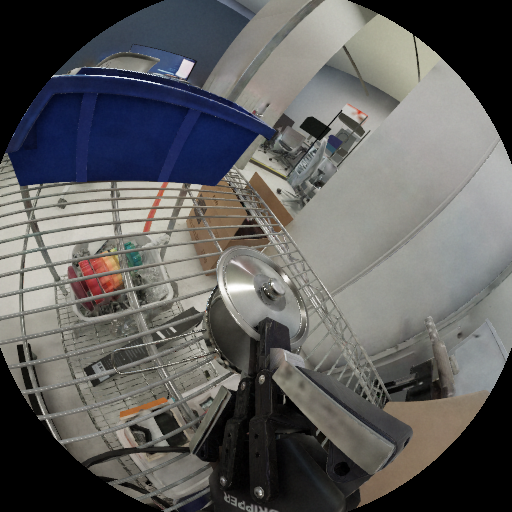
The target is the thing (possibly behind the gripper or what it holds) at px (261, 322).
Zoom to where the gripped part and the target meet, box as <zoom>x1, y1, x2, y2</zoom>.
<zoom>150, 190, 380, 420</zoom>
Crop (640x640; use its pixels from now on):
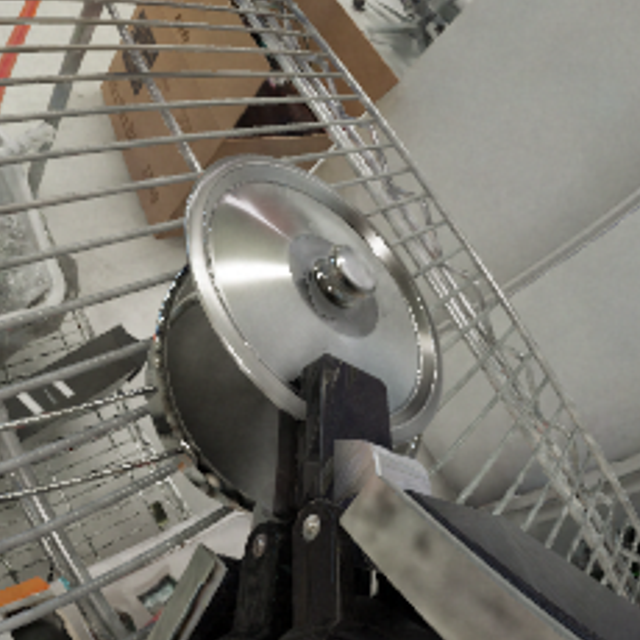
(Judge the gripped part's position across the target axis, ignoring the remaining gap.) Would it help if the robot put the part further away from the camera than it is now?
No
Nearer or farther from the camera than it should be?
farther
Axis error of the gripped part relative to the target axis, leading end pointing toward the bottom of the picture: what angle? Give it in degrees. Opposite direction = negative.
1
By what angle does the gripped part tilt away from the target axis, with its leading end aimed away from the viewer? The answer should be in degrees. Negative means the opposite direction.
-11
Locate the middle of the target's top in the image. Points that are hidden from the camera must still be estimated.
(310, 367)
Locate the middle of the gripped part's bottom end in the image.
(325, 292)
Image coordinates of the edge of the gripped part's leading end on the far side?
(380, 259)
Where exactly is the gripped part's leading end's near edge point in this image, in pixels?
(235, 341)
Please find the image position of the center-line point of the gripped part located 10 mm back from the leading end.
(348, 273)
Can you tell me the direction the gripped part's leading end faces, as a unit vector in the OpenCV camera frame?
[-0.63, 0.62, 0.46]
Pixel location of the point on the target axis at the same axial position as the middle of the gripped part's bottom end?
(349, 344)
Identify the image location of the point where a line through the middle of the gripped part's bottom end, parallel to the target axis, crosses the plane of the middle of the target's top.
(289, 319)
